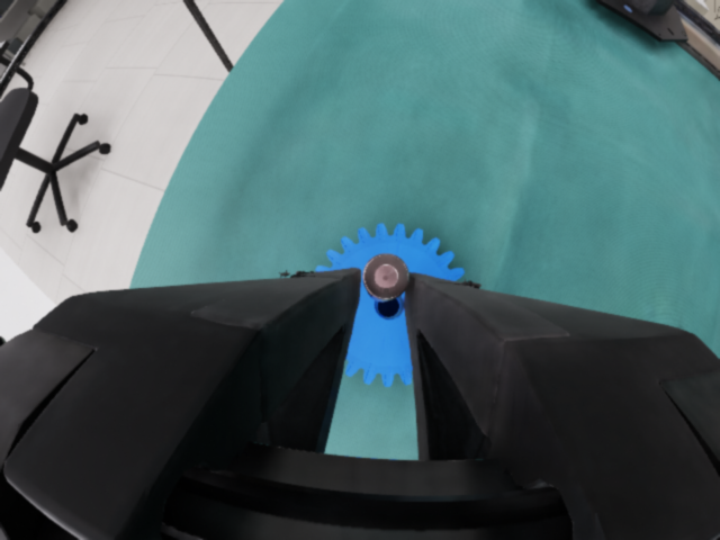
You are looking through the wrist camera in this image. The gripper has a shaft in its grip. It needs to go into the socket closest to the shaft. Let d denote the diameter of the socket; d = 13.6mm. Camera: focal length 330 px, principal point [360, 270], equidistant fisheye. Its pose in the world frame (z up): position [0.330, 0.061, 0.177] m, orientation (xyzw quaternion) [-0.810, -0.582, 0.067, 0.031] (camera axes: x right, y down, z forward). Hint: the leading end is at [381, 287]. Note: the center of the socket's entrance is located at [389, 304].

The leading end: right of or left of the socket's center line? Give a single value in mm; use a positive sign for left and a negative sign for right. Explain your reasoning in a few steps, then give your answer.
Leading end at [381, 287], socket at [389, 304]
Gap along the axis ≈ 26.6 mm
Pushed straight in, it lands at [382, 291]
Its miss has a component of 7.6 px left
Scale that way ≈ 2.07 px/mm
Offset = 7.6 / 2.07 = 3.7 mm
Final answer: 3.7

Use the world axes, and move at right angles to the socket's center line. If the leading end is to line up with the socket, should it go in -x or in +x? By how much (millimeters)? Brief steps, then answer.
Move right ≈ 3.7 mm, along [0.32, 0.95, 0.00]
Move down in the image ≈ 6.4 mm, along [0.95, -0.32, 0.00]
x: 3.7 × 0.32 + 6.4 × 0.95 = 7.3 mm
Final answer: +x, 7.3 mm

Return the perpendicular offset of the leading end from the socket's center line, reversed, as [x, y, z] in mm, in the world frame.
[7.2, 1.4, 0.0]

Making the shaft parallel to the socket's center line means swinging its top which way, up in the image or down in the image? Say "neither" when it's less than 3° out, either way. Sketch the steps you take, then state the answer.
Leading end at [381, 287]
50 mm back along its center line: [386, 276]
If it were straight, that would be at [380, 271]
The difference has a component of 4.7 px down in the image
At about 3.94 px/mm, that's 4.7 / 3.94 = 1.2 mm
Its top leans asin(1.2 / 50) = 1° that way, so its leading end points up in the image
Final answer: neither

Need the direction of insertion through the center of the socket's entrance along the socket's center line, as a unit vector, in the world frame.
[0.00, 0.00, -1.00]

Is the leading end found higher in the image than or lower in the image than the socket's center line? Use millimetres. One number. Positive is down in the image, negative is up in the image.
-6.4

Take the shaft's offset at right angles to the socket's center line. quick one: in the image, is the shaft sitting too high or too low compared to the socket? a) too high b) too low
a

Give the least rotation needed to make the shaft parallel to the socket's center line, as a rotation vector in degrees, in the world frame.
[1, -2, 0]
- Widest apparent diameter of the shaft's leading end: 30 px
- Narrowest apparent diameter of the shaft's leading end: 29 px
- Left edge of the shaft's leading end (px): [366, 287]
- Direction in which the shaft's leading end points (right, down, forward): [0.04, 0.10, 0.99]
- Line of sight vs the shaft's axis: 3°
